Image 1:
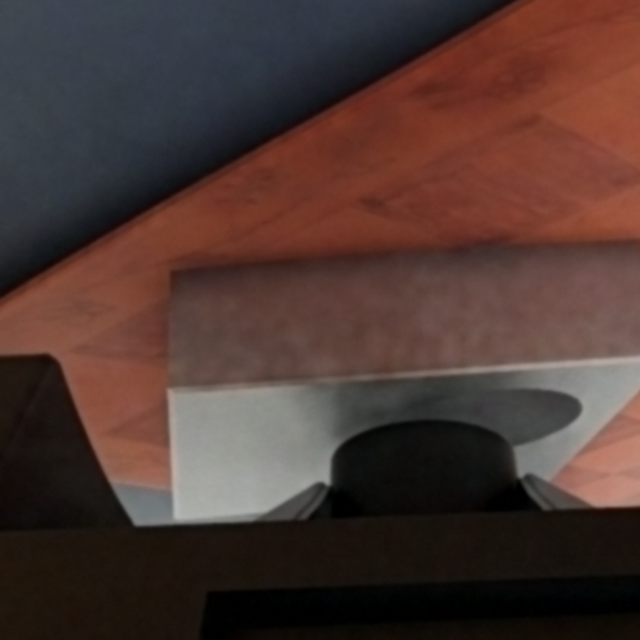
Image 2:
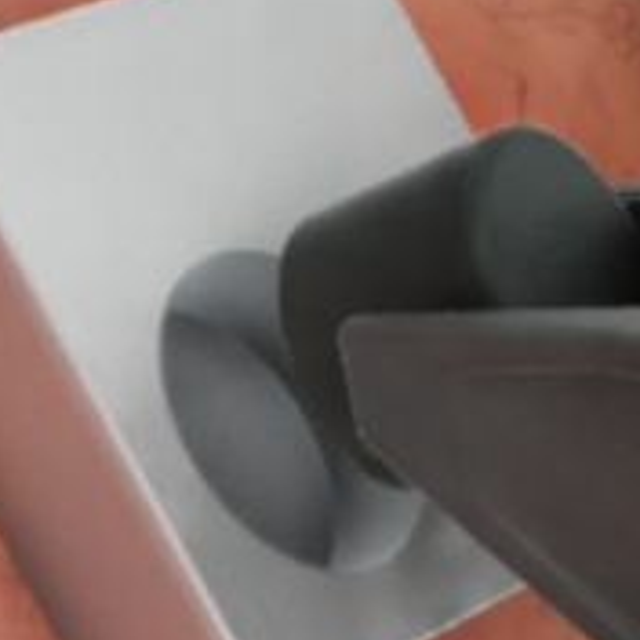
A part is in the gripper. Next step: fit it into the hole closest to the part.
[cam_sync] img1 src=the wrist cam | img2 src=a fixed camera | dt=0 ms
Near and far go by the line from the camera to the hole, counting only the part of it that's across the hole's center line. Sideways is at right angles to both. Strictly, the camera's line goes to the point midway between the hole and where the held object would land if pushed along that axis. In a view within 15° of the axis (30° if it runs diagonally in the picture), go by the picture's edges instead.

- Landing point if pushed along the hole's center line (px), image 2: [343, 368]
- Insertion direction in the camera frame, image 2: [-0.62, 0.40, 0.67]
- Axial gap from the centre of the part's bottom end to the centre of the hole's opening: 0.40 cm
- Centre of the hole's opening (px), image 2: [295, 408]

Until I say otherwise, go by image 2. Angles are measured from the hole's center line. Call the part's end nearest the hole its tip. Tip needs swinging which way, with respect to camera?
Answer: Away from the camera.

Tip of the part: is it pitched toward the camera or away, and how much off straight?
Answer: Toward, 6°
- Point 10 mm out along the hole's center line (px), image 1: [489, 492]
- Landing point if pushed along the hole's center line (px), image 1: [420, 433]
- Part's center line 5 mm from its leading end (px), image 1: [424, 492]

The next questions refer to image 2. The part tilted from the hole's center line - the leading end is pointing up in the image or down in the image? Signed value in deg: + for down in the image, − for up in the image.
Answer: -8

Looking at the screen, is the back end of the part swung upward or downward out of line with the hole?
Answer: downward
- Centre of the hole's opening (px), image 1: [478, 425]
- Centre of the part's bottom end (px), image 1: [423, 459]
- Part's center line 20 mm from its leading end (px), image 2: [540, 279]
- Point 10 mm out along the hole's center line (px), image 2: [366, 364]
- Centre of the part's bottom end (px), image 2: [371, 351]

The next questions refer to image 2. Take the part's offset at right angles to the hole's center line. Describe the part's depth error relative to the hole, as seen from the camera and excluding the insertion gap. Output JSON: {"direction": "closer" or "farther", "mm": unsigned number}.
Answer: {"direction": "farther", "mm": 9.3}

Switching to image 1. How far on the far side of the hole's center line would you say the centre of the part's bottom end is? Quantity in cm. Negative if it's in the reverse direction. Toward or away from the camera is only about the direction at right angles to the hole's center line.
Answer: -0.07

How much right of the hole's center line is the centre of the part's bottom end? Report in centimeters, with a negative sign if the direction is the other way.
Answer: -0.94

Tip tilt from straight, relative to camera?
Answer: 9° away from the camera.

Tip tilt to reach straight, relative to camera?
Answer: 9° toward the camera.
